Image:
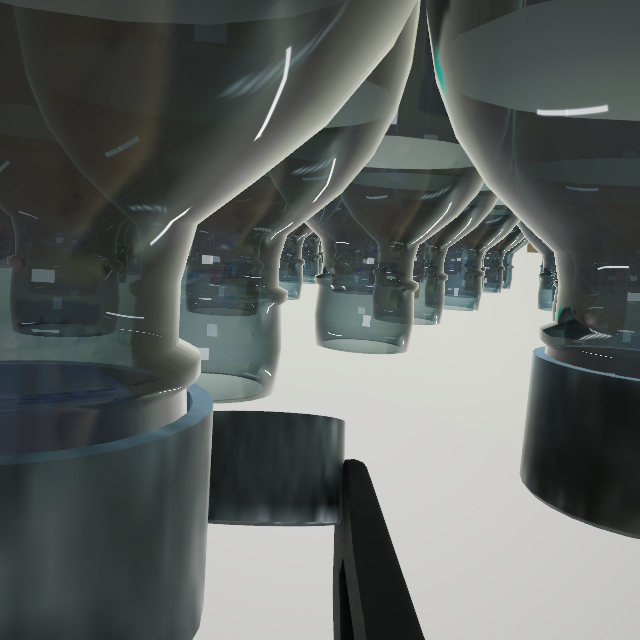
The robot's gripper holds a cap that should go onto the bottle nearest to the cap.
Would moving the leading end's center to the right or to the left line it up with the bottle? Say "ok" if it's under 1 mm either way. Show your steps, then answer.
Leading end at (265, 419), bottle at (205, 385)
Gap along the axis ≈ 5.5 mm
Pushed straight on, it lands at (267, 389)
Its miss has a component of 62.3 px to the right
Scale that way ≈ 5.8 px/mm
Offset = 62.3 / 5.8 = 10.7 mm
Final answer: left

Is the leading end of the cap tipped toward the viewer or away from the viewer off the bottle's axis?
away
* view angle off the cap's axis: 85°
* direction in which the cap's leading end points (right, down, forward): [0.03, -0.97, 0.24]
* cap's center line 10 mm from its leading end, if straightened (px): (262, 474)
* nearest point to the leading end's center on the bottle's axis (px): (203, 416)
